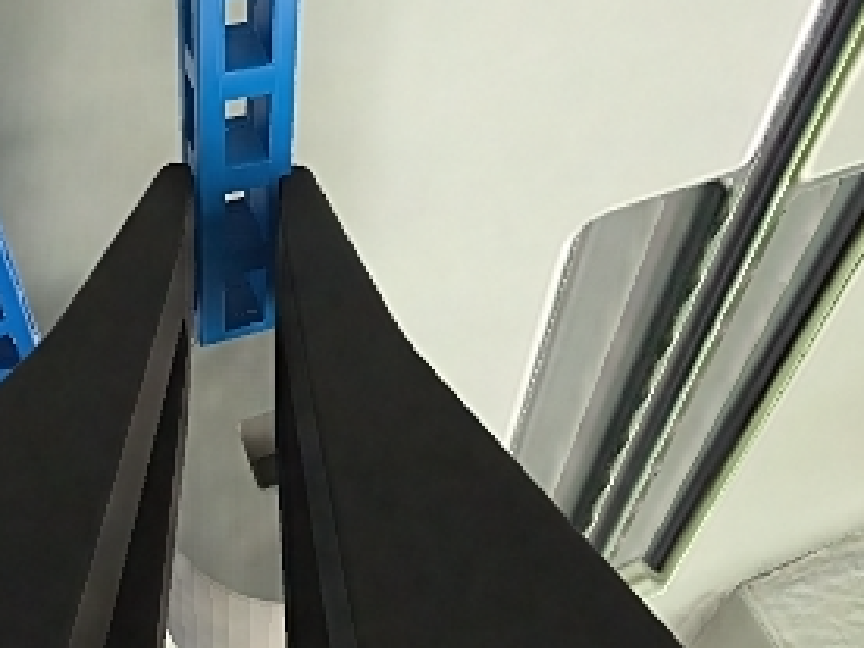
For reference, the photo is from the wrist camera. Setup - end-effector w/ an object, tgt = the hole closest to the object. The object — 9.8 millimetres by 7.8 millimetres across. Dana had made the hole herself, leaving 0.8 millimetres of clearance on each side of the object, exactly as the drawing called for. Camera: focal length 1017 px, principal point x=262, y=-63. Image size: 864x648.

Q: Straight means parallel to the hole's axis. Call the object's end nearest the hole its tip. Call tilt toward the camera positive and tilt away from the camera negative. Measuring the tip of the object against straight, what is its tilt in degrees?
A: +8°
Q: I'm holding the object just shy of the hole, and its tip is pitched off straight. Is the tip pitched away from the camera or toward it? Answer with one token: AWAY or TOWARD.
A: TOWARD
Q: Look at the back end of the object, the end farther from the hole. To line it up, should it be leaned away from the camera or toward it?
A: Toward it
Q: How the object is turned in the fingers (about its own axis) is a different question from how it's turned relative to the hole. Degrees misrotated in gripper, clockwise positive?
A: -19°
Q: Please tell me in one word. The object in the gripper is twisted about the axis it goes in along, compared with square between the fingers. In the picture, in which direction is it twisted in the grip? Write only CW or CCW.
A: CCW
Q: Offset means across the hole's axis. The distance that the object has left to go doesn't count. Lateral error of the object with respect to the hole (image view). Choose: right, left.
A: Left
